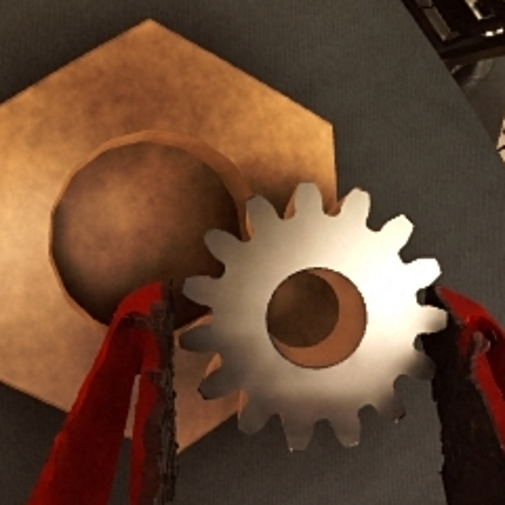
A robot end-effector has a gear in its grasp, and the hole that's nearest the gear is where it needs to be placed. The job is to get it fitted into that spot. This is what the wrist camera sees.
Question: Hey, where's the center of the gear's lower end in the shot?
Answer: (301, 309)
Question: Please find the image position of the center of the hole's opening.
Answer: (158, 239)
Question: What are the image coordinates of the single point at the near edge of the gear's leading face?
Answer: (196, 281)
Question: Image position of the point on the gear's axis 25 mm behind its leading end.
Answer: (316, 318)
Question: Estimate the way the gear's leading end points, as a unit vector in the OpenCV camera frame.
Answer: [0.02, 0.11, 0.99]
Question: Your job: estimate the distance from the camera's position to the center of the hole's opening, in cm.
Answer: 11.3 cm
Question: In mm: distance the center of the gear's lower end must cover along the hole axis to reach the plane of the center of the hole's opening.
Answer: Unclear from nearly end-on: probably 3 to 16 mm. A side view would settle it.
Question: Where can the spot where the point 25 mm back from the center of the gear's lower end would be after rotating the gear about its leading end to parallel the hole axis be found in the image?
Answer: (362, 329)
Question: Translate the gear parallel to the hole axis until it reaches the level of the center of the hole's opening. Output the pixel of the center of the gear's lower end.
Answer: (286, 305)
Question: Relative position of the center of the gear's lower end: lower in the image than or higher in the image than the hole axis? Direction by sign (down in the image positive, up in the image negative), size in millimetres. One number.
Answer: 5.9
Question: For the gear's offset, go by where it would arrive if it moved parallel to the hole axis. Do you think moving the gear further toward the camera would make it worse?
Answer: No
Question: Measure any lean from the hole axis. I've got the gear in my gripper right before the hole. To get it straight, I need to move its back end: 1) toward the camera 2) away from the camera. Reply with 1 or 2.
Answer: 2
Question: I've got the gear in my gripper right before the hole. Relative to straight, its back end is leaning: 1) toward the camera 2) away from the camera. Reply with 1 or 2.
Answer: 1
